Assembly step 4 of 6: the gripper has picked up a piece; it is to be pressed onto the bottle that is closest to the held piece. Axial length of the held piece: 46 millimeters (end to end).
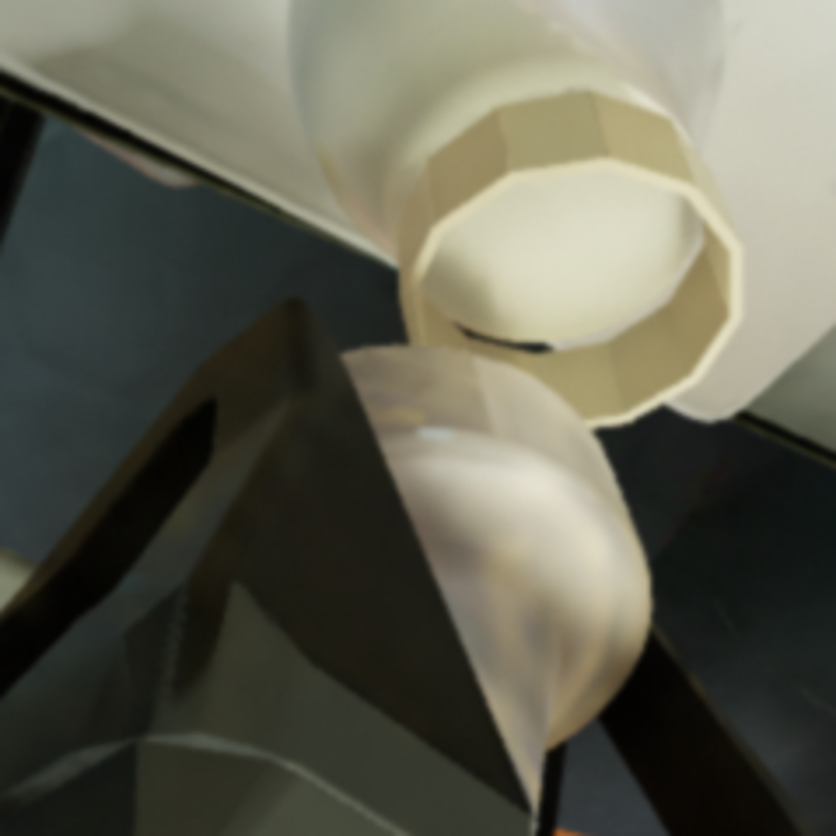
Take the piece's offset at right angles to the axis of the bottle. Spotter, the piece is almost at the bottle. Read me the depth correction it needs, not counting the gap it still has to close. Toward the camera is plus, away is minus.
+7.0 mm
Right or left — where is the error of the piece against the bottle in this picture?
Left
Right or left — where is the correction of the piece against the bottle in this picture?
Right
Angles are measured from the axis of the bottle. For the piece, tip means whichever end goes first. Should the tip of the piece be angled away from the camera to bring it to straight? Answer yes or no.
no
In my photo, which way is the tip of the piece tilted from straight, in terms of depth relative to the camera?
Away from the camera
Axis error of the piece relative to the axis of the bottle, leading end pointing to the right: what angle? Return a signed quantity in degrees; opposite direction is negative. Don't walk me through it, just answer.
-3
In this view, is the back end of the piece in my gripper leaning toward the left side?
No
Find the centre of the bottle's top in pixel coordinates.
(574, 308)
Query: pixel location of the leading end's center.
(407, 517)
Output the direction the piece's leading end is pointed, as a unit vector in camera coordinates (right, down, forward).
[-0.09, -0.52, 0.85]
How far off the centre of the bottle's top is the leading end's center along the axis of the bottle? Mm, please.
22.2 mm
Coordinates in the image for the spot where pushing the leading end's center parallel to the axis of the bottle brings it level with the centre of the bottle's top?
(401, 377)
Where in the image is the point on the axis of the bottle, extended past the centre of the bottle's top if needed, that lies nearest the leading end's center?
(603, 445)
